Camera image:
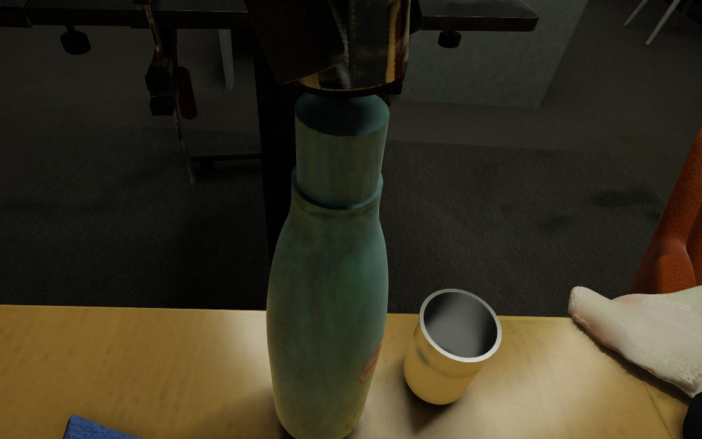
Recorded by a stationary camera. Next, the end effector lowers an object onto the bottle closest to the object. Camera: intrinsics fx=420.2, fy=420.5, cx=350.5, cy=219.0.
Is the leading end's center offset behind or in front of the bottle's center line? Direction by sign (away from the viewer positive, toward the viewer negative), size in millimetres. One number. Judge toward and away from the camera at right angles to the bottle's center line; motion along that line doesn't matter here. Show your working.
Leading end at (349, 75), bottle at (342, 108)
Gap along the axis ≈ 10.6 mm
Pushed straight on, it lands at (346, 104)
Its miss has a component of 3.8 px away from the viewer
Scale that way ≈ 1.57 px/mm
Offset = 3.8 / 1.57 = 2.4 mm
=> 2.4
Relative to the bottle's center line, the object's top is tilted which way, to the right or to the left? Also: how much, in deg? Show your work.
Leading end at (349, 75)
20 mm back along its center line: (344, 8)
If it were straight, that would be at (354, 10)
The difference has a component of 10.0 px to the left
At about 3.44 px/mm, that's 10.0 / 3.44 = 2.9 mm
Its top leans asin(2.9 / 20) = 8° that way, so its leading end points to the right
=> left, 8°
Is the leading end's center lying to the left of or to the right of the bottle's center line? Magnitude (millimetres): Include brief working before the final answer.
Leading end at (349, 75), bottle at (342, 108)
Gap along the axis ≈ 10.6 mm
Pushed straight on, it lands at (346, 104)
Its miss has a component of 4.1 px to the right
Scale that way ≈ 2.95 px/mm
Offset = 4.1 / 2.95 = 1.4 mm
=> right, 1.4 mm
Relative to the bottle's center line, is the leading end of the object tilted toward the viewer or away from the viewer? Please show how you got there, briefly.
Leading end at (349, 75)
20 mm back along its center line: (344, 8)
If it were straight, that would be at (354, 10)
The difference has a component of 2.7 px away from the viewer
At about 1.28 px/mm, that's 2.7 / 1.28 = 2.1 mm
Its top leans asin(2.1 / 20) = 6° that way, so its leading end points toward the viewer
=> toward
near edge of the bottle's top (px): (339, 136)
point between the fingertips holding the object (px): (357, 58)
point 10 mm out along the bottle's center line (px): (344, 80)
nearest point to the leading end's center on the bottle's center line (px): (344, 78)
